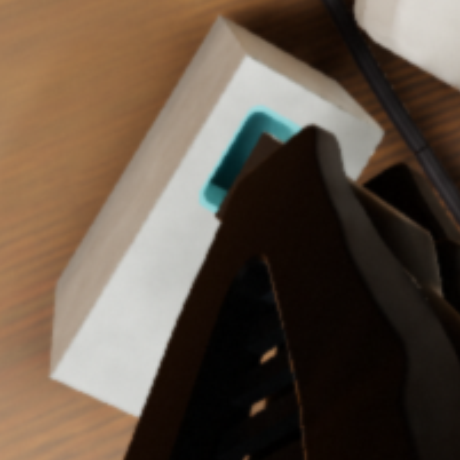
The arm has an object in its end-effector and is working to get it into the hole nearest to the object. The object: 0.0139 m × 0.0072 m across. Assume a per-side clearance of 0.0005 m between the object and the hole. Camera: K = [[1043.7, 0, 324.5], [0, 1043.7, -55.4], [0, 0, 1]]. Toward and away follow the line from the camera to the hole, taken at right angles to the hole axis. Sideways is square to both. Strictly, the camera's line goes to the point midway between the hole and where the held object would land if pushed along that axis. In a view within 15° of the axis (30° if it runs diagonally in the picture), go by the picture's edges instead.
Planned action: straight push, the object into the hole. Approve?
No. Swing the object's rear end 11° left and 6° towards the camera, pivoting on its leading end. Shift the object 0.6 mm right and 4.8 mm away from the camera. Then push it straight in.
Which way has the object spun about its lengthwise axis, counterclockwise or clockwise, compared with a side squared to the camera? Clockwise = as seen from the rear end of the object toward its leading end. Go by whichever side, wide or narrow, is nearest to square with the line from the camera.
counterclockwise
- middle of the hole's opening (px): x=251, y=165
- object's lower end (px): x=252, y=180
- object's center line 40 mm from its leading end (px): x=415, y=320
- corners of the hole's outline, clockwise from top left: x=254, y=107, x=302, y=134, x=247, y=223, x=199, y=198
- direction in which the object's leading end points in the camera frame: [-0.43, -0.11, 0.90]
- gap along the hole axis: 18.2 mm
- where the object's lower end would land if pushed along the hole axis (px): x=233, y=138
